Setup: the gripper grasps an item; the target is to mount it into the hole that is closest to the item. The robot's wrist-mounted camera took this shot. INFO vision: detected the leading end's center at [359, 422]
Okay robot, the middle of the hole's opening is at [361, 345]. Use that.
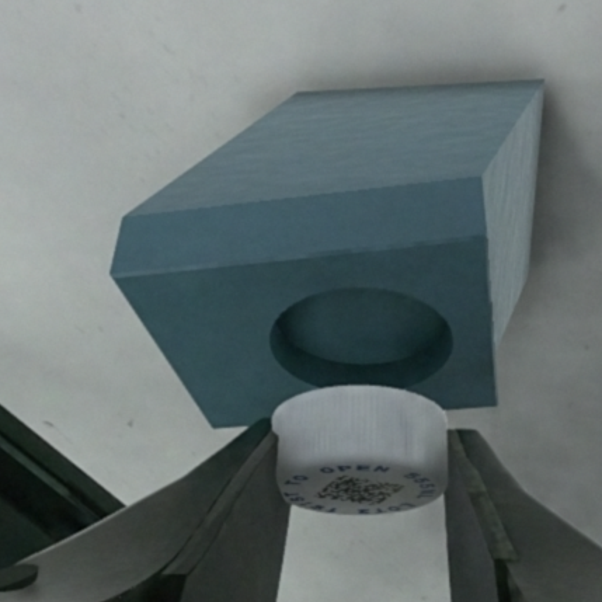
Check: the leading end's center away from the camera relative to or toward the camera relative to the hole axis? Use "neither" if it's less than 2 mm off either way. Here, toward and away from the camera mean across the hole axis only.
toward
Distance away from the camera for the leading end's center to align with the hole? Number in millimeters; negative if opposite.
+4
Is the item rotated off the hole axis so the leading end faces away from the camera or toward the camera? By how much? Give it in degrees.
toward, 7°
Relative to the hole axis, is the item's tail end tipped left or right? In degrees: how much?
0°
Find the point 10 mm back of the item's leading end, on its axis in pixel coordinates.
[359, 477]
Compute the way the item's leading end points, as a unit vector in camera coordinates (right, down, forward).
[-0.01, -0.90, 0.43]
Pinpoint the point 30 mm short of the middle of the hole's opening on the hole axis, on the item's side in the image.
[359, 489]
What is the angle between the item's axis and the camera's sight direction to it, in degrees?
67°
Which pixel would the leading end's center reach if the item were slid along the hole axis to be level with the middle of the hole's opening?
[360, 333]
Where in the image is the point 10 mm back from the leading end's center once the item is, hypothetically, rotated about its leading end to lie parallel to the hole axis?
[359, 474]
